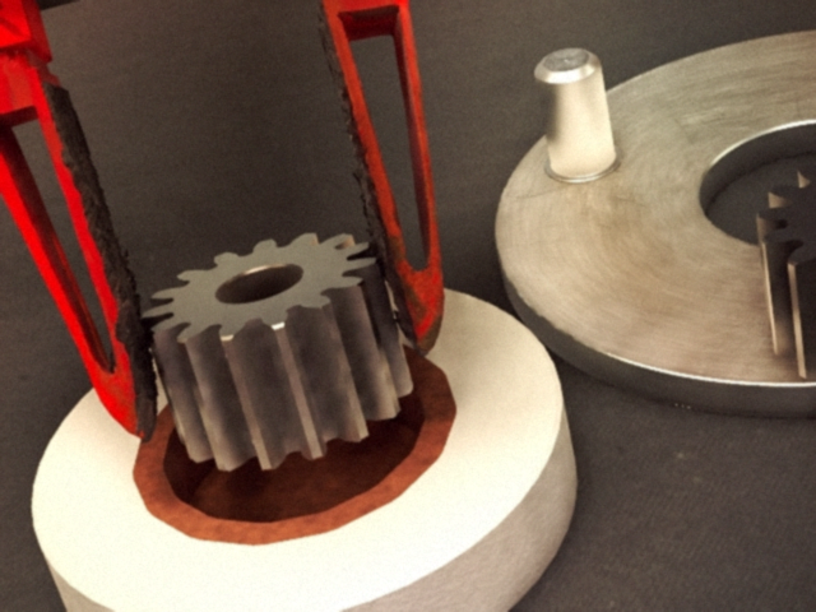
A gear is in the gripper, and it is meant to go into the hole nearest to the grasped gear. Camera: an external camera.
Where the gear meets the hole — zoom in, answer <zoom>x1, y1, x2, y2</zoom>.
<zoom>80, 132, 560, 612</zoom>
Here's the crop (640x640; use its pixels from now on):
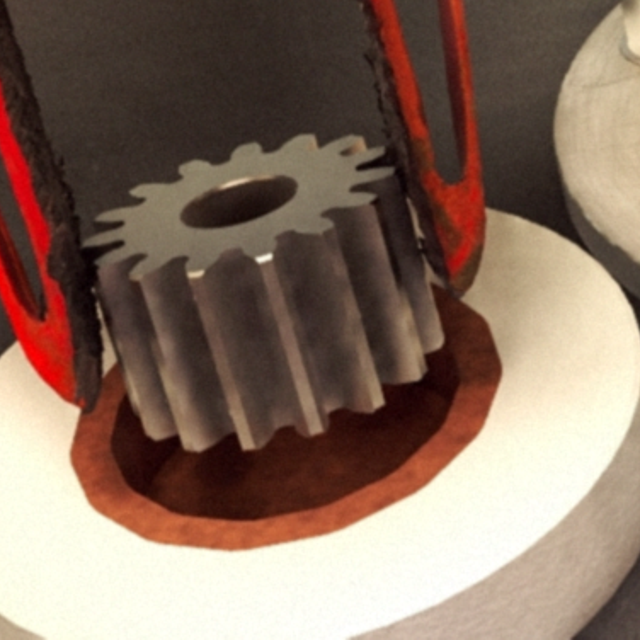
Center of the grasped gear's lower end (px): (290, 371)
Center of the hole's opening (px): (284, 400)
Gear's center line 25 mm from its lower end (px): (239, 202)
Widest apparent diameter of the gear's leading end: 317 px
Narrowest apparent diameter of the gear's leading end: 131 px
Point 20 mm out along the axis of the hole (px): (248, 281)
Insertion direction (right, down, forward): [0.20, 0.81, 0.55]
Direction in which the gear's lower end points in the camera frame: [0.24, 0.89, 0.38]
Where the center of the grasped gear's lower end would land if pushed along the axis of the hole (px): (298, 401)
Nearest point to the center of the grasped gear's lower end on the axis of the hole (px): (275, 371)

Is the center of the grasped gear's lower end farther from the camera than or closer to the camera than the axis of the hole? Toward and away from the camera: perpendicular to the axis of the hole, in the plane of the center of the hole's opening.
Closer

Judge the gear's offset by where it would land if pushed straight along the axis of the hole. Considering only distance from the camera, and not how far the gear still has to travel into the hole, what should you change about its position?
Move it farther from the camera

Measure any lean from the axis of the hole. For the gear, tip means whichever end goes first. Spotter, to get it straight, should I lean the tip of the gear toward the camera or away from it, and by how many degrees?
Away from the camera, 11°

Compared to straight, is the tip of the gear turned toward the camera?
Yes

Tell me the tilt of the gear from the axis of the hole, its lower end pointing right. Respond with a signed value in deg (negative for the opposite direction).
0

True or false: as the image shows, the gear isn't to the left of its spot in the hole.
True

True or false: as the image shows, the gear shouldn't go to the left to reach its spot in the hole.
False
